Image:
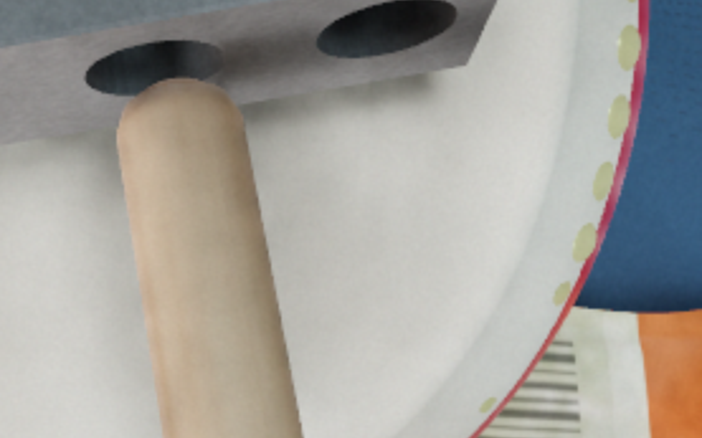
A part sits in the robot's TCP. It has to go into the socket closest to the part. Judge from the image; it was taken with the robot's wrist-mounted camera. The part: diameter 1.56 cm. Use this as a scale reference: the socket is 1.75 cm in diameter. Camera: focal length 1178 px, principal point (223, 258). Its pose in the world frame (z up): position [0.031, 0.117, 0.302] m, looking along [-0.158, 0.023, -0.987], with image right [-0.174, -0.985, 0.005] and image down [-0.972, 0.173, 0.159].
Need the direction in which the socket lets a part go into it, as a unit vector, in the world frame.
[0.94, 0.00, -0.35]

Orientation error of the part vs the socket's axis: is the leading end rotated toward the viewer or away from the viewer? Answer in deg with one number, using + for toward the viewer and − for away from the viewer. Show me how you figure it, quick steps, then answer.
If it were straight, the part would be seen about 70° from end-on
It's seen about 65° from end-on
Its back end leans 70 - 65 = 5° toward the viewer, so its leading end points away from the viewer
=> -5

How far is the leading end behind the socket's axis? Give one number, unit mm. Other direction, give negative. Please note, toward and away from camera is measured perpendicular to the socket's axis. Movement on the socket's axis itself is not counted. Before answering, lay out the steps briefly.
Leading end at (173, 92), socket at (155, 69)
Gap along the axis ≈ 3.1 mm
Pushed straight in, it lands at (169, 68)
Its miss has a component of 1.3 px away from the viewer
Scale that way ≈ 2.92 px/mm
Offset = 1.3 / 2.92 = 0.4 mm
=> 0.4

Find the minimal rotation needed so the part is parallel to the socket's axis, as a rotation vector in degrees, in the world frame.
[0, -5, 0]

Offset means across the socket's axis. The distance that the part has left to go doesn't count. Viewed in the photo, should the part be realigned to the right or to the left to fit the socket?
Left

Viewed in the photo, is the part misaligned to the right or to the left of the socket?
Right

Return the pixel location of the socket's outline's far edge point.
(159, 93)

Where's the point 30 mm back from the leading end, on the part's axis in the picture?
(213, 325)

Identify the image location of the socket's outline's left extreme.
(85, 80)

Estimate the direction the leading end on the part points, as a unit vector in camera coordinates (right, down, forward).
[-0.17, -0.94, 0.29]

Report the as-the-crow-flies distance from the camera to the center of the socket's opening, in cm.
14.8 cm

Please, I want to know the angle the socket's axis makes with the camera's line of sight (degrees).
69°

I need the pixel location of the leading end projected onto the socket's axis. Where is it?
(159, 93)

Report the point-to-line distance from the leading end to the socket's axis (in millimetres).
1.8 mm
